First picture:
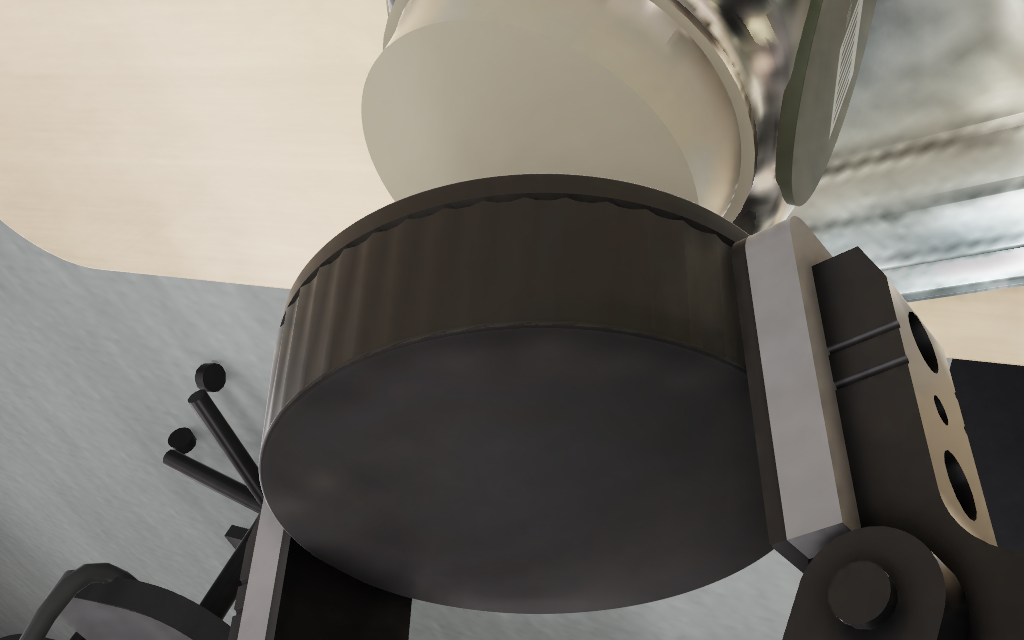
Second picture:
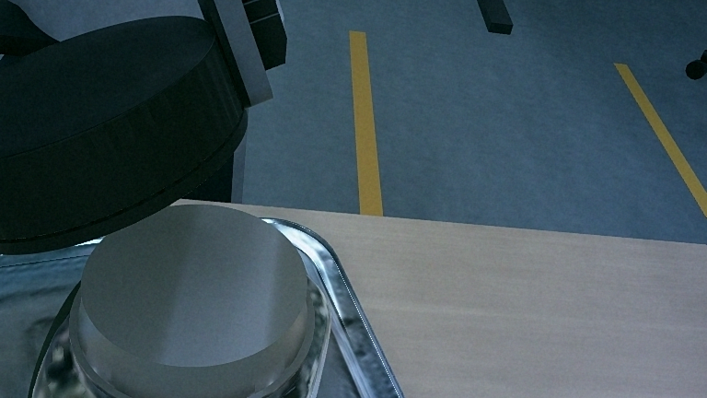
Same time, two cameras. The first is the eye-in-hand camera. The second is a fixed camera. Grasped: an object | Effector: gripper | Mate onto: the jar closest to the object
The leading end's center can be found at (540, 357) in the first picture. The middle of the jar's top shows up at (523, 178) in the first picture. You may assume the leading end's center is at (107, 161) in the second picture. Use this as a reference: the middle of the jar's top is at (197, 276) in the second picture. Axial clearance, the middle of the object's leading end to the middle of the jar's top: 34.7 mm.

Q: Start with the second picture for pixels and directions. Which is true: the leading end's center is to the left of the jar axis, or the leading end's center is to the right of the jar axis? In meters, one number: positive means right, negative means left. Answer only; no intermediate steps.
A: -0.019
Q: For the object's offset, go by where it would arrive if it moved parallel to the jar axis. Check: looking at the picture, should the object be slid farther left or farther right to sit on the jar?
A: Farther right
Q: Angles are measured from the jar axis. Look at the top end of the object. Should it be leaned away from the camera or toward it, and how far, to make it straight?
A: Toward the camera, 12 degrees
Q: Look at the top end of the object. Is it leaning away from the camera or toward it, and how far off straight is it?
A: Away from the camera, 12 degrees
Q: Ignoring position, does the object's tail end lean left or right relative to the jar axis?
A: left
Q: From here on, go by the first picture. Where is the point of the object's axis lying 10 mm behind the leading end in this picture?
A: (540, 426)
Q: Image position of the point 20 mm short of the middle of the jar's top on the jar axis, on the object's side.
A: (465, 271)
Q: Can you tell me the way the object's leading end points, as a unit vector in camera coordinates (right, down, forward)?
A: [0.01, -0.78, 0.62]
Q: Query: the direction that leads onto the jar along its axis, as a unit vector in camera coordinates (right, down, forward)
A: [0.41, -0.72, 0.56]
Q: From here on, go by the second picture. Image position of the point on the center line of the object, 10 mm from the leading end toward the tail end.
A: (87, 121)
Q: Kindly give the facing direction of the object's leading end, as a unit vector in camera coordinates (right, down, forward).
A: [0.25, 0.81, 0.53]
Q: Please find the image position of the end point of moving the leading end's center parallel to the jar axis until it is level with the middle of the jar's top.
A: (116, 274)
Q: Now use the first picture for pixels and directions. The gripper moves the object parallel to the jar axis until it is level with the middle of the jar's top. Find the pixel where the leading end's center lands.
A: (639, 174)
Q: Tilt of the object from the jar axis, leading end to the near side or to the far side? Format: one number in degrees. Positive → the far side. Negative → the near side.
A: 9
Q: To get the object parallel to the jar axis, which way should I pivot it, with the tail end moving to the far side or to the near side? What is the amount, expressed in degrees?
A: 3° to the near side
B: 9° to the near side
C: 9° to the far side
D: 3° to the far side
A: C
